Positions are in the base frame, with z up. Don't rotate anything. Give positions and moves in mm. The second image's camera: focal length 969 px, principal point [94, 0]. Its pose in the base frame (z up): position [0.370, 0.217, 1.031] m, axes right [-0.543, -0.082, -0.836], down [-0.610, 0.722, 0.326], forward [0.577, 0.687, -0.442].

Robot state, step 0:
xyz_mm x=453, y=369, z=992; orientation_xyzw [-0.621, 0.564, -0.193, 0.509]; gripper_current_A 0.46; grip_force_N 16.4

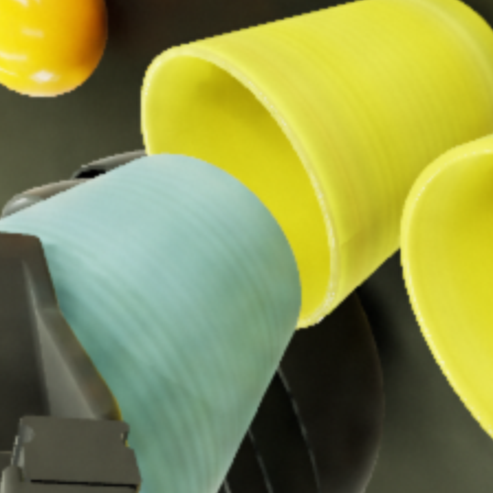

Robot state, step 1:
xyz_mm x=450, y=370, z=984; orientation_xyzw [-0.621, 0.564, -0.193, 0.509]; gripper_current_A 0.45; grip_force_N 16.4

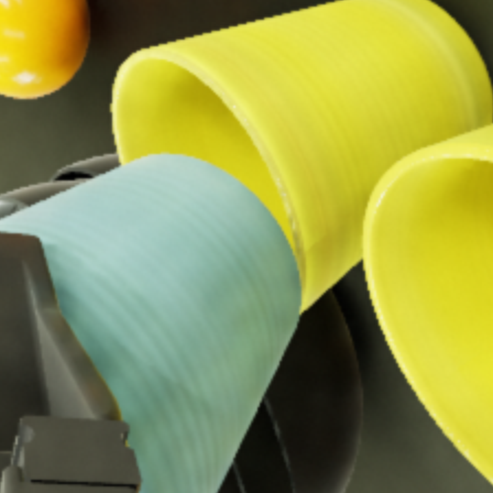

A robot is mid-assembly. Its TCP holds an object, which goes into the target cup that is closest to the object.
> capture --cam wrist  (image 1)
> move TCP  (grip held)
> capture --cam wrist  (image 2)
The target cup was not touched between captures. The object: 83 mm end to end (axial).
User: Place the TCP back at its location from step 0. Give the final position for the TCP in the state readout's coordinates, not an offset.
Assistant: x=453, y=369, z=992
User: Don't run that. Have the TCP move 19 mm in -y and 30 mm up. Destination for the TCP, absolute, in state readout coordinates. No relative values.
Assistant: x=450, y=351, z=1014
